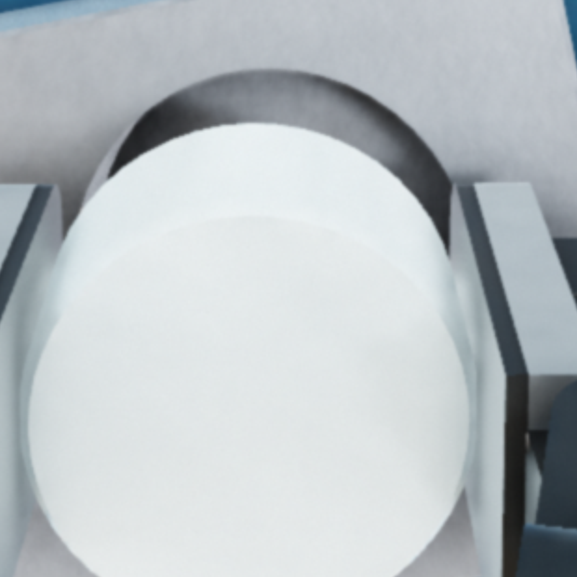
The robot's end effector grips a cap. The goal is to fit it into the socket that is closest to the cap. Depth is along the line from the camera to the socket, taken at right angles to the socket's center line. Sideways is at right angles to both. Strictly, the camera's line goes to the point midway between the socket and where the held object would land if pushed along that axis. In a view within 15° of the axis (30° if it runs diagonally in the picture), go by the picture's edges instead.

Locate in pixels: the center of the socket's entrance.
(271, 272)
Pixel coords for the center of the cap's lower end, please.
(252, 320)
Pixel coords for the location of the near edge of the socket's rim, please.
(351, 86)
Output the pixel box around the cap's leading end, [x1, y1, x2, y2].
[46, 123, 457, 511]
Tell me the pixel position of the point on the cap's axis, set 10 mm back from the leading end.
(251, 378)
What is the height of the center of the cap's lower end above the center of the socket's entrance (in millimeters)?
13
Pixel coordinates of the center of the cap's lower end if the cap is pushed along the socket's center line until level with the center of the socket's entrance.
(270, 278)
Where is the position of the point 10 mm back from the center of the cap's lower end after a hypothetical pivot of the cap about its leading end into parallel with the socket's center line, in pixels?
(236, 359)
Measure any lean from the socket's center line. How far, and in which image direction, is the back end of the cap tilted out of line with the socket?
10.2° to the right
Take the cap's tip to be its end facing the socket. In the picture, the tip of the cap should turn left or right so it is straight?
right
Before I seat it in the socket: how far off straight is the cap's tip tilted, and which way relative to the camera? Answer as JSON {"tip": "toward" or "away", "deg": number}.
{"tip": "toward", "deg": 5.7}
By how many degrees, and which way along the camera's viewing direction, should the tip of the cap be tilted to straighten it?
5.7° away from the camera
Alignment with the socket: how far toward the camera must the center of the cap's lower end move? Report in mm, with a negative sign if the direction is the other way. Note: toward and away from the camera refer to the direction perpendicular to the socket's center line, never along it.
+1
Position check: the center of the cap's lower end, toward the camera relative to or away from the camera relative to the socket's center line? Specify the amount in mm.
1 mm away
